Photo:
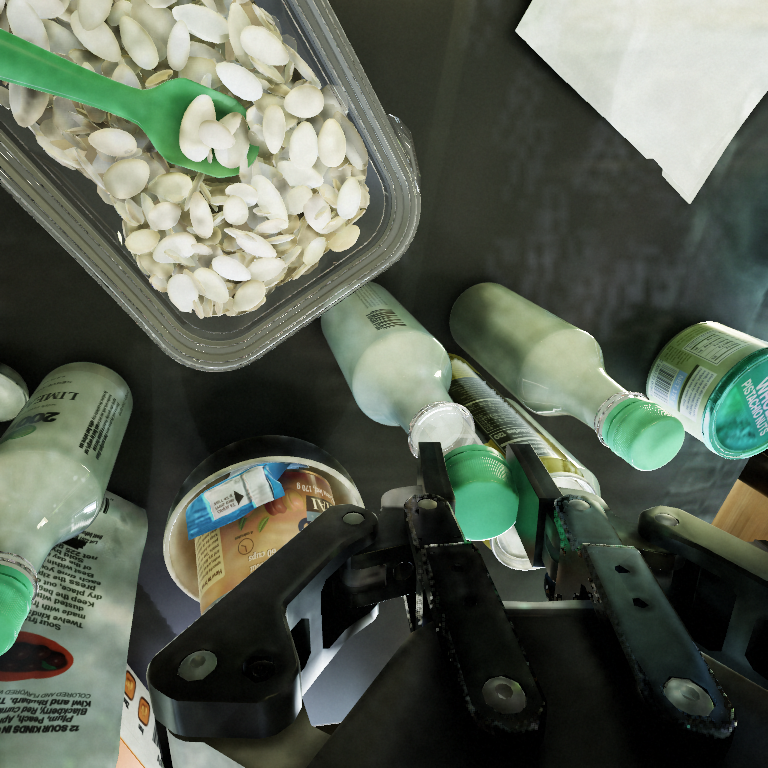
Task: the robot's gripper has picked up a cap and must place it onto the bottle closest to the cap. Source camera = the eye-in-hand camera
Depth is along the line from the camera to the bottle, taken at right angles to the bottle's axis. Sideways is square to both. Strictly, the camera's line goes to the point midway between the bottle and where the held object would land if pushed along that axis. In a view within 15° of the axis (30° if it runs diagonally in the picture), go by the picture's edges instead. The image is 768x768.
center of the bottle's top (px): (459, 458)
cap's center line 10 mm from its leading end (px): (476, 494)
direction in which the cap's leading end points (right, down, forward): [0.00, -0.46, 0.89]
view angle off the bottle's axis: 41°
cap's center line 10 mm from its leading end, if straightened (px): (484, 493)
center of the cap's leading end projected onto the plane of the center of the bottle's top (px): (459, 457)
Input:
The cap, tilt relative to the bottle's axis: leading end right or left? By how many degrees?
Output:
14° right
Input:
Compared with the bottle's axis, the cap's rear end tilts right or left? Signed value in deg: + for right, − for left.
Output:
-14
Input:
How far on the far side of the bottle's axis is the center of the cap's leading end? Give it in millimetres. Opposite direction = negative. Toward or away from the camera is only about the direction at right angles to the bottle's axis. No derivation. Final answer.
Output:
0
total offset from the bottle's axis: 0 mm
